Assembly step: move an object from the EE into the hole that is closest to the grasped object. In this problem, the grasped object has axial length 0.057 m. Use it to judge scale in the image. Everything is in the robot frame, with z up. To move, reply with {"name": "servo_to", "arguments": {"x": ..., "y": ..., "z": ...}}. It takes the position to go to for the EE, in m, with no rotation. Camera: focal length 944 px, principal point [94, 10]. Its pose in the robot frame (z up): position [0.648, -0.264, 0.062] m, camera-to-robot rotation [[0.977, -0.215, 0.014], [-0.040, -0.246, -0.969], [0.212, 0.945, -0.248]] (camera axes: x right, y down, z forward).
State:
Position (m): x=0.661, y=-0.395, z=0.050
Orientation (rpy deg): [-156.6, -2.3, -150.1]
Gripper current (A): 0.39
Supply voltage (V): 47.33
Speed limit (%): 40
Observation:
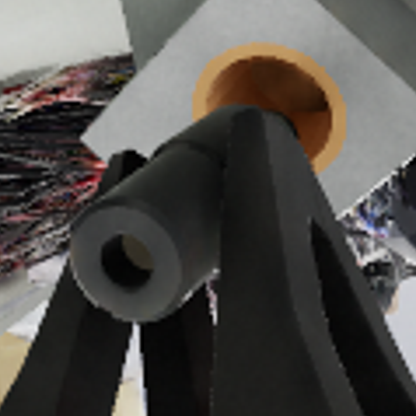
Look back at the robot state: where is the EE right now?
x=0.661, y=-0.395, z=0.050
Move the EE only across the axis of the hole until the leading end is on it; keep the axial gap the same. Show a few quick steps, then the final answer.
Now at x=0.661, y=-0.395, z=0.050
Move by x=-0.002, y=0.000, z=-0.002
x: 0.661 - 0.002 = 0.659
y: -0.395 + 0.000 = -0.395
z: 0.050 - 0.002 = 0.048
=> {"name": "servo_to", "arguments": {"x": 0.659, "y": -0.395, "z": 0.048}}
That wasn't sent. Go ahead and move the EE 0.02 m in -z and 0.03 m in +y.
{"name": "servo_to", "arguments": {"x": 0.661, "y": -0.365, "z": 0.030}}
